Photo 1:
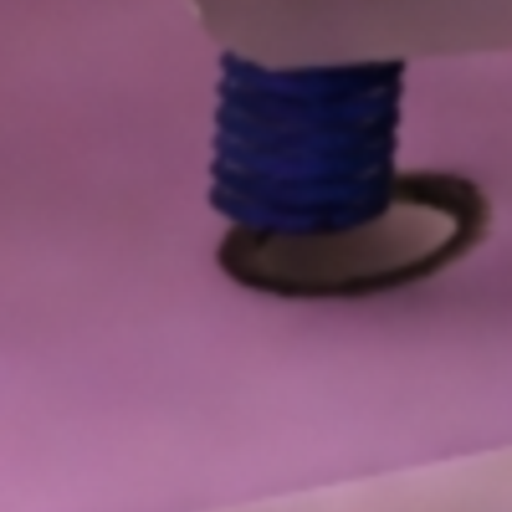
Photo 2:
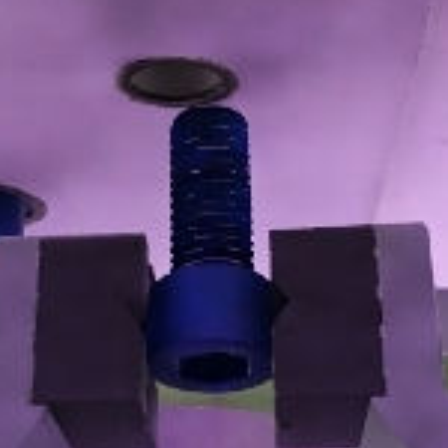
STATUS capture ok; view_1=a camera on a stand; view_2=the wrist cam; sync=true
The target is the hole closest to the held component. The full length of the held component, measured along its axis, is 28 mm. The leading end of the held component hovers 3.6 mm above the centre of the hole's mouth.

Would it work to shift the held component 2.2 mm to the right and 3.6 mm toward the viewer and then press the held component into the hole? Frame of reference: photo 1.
No. That move goes the wrong way. Swing the held component's tail end 14 deg to the left, pivoting on its leading end. Move the held component 2.2 mm to the right and 3.6 mm away from the viewer. Then slide it straight in.
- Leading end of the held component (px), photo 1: [300, 201]
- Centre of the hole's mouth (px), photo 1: [355, 233]
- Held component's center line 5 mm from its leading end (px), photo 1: [308, 98]
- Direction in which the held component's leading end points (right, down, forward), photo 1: [-0.11, 0.89, 0.45]
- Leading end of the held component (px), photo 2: [208, 124]
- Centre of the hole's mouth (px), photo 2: [175, 83]
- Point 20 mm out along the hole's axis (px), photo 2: [174, 270]
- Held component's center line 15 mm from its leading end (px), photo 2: [209, 248]
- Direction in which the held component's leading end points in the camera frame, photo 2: [0.01, -0.87, 0.49]
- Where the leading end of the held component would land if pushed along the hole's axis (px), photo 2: [208, 92]
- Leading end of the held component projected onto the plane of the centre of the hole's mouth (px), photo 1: [312, 274]
